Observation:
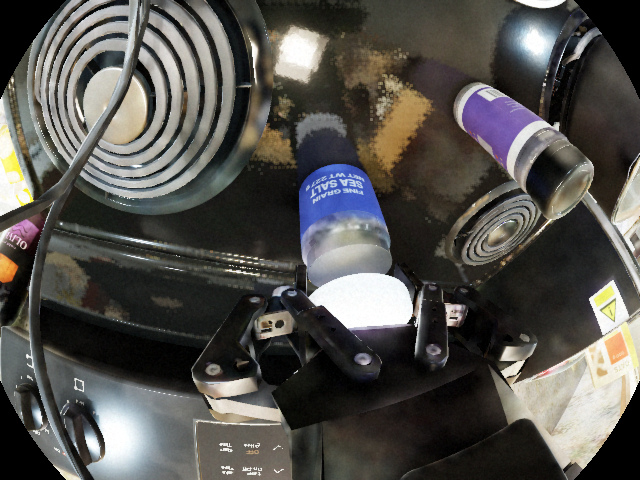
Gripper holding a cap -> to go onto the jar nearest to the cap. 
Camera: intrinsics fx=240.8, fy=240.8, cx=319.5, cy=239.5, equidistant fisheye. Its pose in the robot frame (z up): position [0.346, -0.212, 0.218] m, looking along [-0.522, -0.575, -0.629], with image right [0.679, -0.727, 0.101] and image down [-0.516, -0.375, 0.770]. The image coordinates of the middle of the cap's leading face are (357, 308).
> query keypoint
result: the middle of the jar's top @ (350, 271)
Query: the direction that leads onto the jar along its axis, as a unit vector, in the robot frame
[0.00, 0.00, -1.00]
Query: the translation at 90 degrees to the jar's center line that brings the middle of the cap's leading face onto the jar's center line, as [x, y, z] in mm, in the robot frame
[0.6, -0.2, 0.0]
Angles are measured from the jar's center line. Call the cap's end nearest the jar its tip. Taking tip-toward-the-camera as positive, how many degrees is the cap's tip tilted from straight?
-11 degrees
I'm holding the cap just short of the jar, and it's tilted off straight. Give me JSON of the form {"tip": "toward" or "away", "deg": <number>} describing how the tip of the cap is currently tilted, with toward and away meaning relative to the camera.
{"tip": "away", "deg": 11}
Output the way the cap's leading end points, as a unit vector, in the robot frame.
[-0.11, -0.17, -0.98]
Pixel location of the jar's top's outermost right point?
(392, 262)
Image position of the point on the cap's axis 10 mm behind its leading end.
(359, 322)
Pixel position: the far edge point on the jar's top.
(354, 290)
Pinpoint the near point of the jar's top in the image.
(345, 246)
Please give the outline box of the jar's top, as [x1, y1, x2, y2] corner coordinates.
[307, 244, 392, 291]
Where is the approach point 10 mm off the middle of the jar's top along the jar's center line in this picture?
(353, 284)
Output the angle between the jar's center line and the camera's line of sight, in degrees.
60°
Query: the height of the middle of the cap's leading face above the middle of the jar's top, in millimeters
27 mm
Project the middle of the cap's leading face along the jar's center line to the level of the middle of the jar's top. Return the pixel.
(350, 271)
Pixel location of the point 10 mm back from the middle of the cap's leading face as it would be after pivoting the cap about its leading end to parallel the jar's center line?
(360, 323)
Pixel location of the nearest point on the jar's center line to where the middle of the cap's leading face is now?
(358, 308)
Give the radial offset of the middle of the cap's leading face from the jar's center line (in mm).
1 mm
